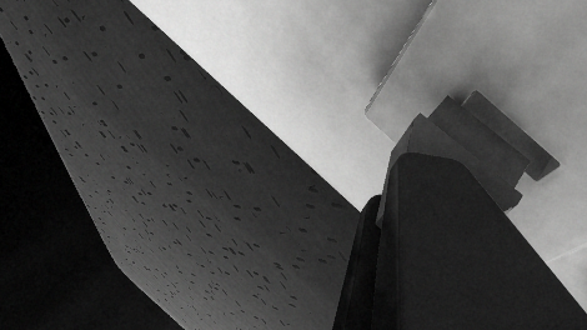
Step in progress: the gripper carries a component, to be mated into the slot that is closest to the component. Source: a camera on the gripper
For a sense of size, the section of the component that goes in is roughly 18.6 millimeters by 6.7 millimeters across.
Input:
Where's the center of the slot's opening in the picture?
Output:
(506, 136)
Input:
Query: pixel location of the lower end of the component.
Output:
(479, 138)
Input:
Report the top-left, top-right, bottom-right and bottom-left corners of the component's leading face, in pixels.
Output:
(447, 95), (530, 160), (510, 180), (431, 117)
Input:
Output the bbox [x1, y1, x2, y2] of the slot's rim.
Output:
[455, 89, 560, 181]
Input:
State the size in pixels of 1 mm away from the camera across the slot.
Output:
3.9
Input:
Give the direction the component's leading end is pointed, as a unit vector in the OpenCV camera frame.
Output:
[0.51, -0.53, 0.68]
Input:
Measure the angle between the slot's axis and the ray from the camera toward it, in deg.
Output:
47
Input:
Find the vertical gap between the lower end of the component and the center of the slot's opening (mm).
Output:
1.8
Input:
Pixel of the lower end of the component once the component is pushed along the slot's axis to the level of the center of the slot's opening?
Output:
(484, 132)
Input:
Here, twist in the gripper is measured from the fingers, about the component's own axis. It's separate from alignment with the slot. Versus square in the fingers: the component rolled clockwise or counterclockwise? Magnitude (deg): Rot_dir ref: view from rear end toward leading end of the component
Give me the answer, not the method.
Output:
1 degree clockwise
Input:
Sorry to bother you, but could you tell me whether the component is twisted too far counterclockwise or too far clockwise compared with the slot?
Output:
Counterclockwise
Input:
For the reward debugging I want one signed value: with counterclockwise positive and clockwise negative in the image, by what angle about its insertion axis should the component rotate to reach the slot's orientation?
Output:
-3°
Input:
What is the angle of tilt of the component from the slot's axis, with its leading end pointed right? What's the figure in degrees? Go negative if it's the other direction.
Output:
-2
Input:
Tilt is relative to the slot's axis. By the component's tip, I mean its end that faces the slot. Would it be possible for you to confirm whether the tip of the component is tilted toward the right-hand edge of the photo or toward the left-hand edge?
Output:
It is tilted toward the left-hand edge.
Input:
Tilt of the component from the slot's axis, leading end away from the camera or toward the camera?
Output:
Away
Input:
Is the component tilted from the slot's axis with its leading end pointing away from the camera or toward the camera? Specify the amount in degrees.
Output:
6 degrees away
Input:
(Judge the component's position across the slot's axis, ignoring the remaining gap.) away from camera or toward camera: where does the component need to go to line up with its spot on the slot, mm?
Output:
toward camera, 2.6 mm
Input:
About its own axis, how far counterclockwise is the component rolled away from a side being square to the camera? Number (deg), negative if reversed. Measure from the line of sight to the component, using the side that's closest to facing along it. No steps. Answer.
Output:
-4
